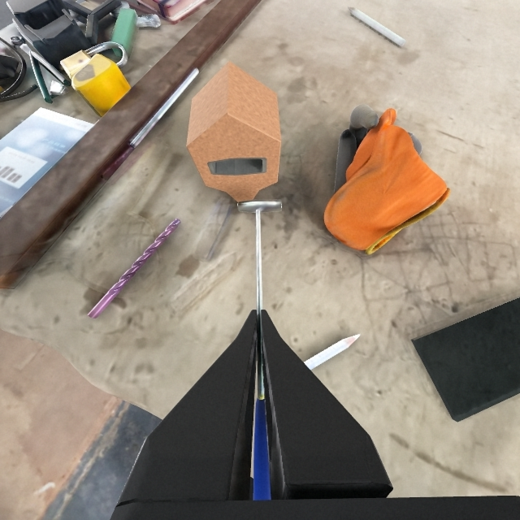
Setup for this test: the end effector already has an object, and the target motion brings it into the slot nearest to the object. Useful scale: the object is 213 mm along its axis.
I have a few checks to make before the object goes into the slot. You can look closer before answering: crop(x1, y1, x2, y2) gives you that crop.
crop(140, 100, 380, 340)
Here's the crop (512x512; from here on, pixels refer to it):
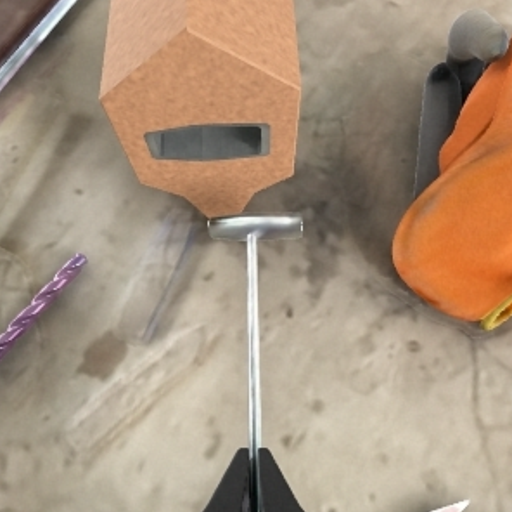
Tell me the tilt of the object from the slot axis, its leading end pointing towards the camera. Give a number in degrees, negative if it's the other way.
-6
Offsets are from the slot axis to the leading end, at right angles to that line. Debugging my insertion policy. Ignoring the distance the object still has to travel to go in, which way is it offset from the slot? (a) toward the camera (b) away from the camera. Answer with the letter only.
b
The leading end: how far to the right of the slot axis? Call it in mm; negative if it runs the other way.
18.4
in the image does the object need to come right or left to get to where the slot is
left
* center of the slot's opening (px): [208, 143]
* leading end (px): [255, 215]
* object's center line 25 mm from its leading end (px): [257, 266]
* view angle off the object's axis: 48°
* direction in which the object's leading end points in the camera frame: [-0.02, -0.92, 0.38]
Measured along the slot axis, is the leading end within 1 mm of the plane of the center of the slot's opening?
no
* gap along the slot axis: 24.0 mm
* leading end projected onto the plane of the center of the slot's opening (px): [253, 168]
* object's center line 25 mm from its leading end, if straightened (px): [257, 269]
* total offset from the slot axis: 22.4 mm
